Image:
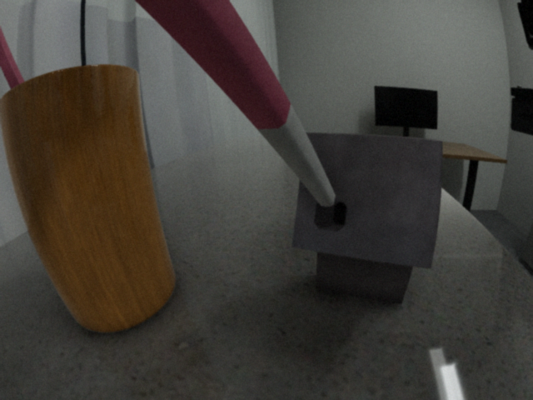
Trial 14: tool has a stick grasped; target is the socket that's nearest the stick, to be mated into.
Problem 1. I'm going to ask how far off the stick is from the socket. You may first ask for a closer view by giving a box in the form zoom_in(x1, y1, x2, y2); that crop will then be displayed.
zoom_in(270, 140, 380, 250)
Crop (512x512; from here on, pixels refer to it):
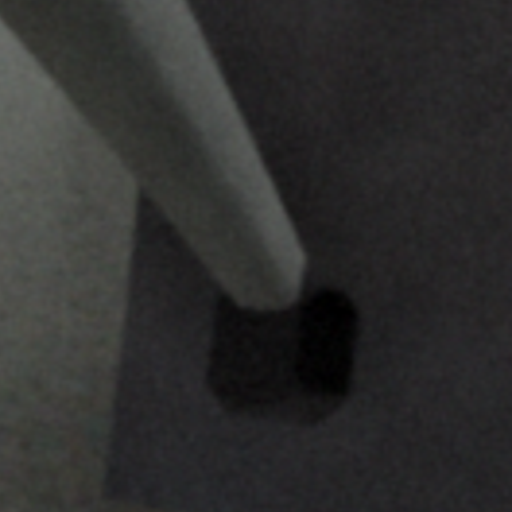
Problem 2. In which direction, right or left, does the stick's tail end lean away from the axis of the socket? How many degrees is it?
right, 1 deg
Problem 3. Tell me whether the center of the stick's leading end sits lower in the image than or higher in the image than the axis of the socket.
higher
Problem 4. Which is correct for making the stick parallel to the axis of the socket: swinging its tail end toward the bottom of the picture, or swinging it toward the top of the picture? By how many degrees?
down, 16 deg
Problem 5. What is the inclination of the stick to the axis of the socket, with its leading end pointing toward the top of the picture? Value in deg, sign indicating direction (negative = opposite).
-16
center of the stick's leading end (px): [268, 278]
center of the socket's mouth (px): [280, 347]
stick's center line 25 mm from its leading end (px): [150, 89]
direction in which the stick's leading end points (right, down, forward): [0.42, 0.32, 0.85]
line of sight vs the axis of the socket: 12 deg
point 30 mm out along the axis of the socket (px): [154, 353]
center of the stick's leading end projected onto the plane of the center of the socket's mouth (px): [312, 287]
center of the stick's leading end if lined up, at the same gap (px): [231, 350]
